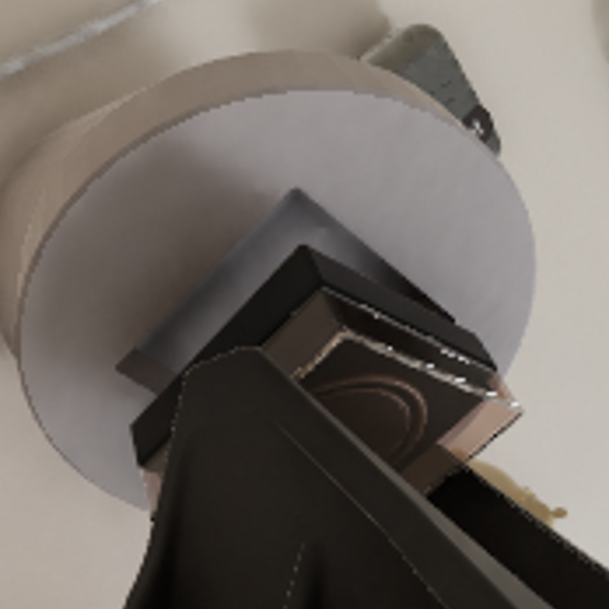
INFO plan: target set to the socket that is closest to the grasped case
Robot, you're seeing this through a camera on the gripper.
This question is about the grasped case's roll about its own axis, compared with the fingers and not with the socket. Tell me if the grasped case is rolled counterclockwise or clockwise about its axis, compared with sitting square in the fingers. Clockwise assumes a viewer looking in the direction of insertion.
counterclockwise
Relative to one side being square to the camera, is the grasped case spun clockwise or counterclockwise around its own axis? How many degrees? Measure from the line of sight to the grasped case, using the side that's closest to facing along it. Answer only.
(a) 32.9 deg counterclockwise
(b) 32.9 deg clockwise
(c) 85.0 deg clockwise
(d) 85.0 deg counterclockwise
a
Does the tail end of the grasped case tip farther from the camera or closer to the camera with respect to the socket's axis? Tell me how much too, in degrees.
farther, 9.1 deg
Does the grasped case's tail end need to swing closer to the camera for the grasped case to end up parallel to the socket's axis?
yes
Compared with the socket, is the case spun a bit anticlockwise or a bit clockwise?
anticlockwise
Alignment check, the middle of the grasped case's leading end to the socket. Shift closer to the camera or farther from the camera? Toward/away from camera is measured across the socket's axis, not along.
farther
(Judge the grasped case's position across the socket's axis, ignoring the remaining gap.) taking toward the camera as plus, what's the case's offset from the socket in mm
+2 mm
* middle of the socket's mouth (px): (293, 346)
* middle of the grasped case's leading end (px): (309, 380)
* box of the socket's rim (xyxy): [113, 184, 458, 470]
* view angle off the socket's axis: 40.0 deg
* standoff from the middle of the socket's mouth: 11 mm
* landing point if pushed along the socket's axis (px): (291, 338)
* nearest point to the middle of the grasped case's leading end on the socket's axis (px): (311, 388)
